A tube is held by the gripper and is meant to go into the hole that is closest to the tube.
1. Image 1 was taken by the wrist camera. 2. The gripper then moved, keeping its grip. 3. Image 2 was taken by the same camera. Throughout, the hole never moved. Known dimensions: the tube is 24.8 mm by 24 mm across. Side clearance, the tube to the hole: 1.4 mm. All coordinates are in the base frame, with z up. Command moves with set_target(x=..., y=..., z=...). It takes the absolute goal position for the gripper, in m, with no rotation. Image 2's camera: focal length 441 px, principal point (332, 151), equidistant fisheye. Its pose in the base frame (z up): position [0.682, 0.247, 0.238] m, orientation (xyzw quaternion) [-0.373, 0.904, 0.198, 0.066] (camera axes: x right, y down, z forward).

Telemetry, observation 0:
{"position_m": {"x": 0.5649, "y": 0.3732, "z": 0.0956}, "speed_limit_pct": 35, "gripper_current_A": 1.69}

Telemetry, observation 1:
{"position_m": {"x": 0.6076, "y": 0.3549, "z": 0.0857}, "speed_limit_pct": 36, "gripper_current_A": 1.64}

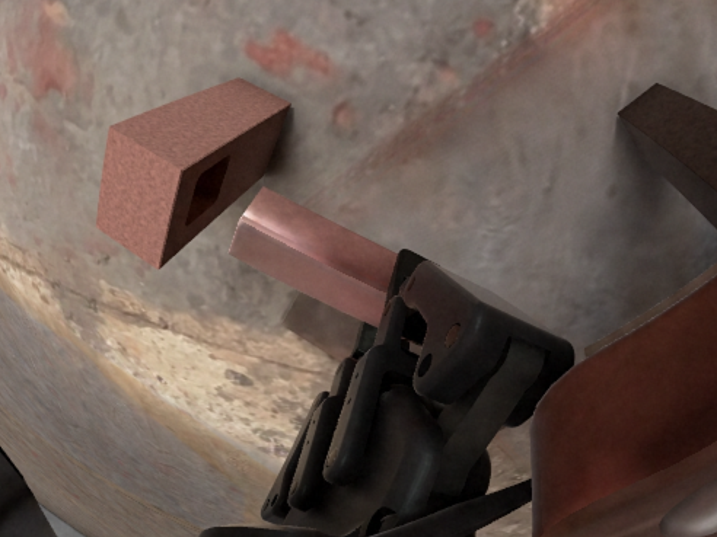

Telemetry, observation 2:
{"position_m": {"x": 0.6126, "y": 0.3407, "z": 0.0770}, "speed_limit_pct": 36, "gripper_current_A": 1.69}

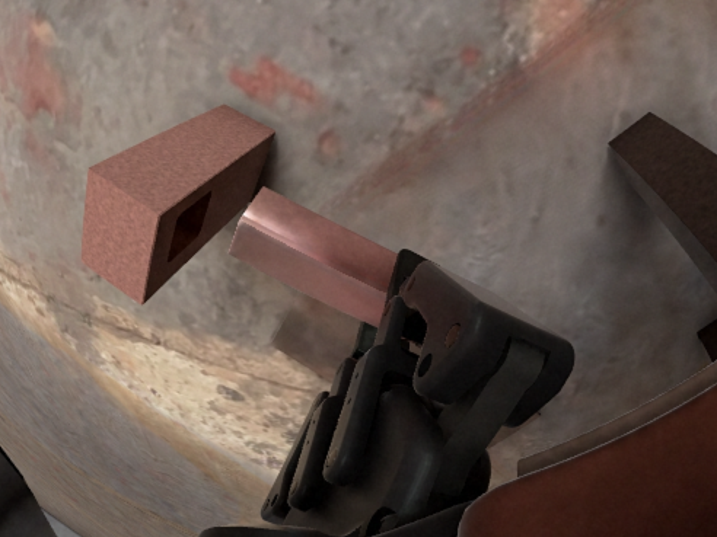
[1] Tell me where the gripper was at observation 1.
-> {"x": 0.6076, "y": 0.3549, "z": 0.0857}
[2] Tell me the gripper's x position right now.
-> 0.6126
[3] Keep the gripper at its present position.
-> set_target(x=0.6126, y=0.3407, z=0.0770)
